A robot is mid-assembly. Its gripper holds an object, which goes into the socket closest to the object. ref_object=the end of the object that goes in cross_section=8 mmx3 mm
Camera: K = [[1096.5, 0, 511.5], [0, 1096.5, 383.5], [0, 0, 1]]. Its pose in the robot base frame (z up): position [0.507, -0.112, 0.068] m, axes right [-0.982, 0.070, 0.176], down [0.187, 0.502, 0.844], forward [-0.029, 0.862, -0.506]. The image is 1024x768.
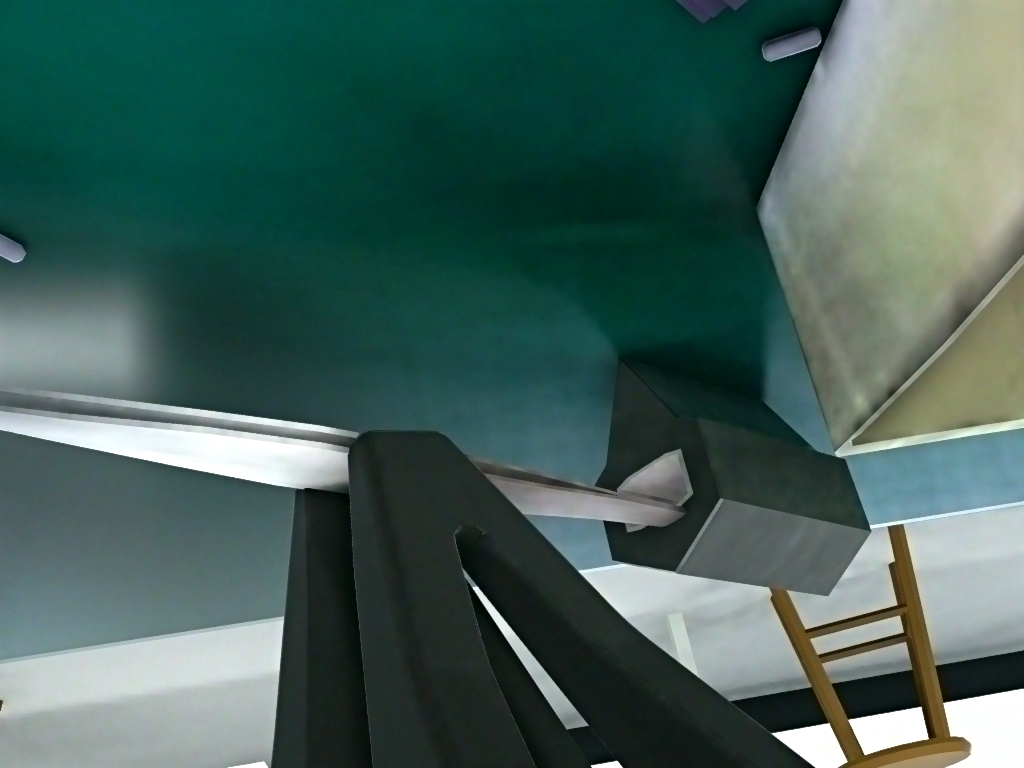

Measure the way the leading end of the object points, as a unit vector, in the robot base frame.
[-0.66, 0.74, -0.08]
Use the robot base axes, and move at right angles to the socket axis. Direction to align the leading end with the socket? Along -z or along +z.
-z
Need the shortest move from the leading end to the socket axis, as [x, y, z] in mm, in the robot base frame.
[1.8, 2.0, -6.1]
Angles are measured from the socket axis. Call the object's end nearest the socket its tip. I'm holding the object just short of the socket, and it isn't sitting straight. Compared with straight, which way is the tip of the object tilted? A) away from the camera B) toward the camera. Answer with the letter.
A
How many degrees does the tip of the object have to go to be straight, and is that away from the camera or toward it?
6.9°, toward the camera
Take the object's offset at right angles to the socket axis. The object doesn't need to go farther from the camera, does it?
Yes, it does.
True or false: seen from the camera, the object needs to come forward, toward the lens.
False
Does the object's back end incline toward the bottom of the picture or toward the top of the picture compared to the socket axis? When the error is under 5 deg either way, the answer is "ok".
ok
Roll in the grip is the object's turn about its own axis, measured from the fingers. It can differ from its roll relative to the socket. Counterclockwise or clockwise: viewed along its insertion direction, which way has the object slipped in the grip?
It has slipped clockwise in the grip.
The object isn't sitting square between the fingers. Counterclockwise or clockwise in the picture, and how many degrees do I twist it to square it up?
Counterclockwise, 2.6°
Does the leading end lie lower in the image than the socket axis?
Yes
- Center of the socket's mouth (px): [653, 491]
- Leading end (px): [672, 517]
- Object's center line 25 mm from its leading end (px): [573, 500]
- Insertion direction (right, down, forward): [0.77, 0.21, 0.61]
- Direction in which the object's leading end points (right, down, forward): [0.69, 0.18, 0.70]
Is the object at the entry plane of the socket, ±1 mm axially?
Yes
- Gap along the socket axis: 0 mm
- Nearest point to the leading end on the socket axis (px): [652, 490]
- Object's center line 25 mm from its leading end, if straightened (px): [559, 494]
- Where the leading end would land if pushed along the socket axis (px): [674, 517]
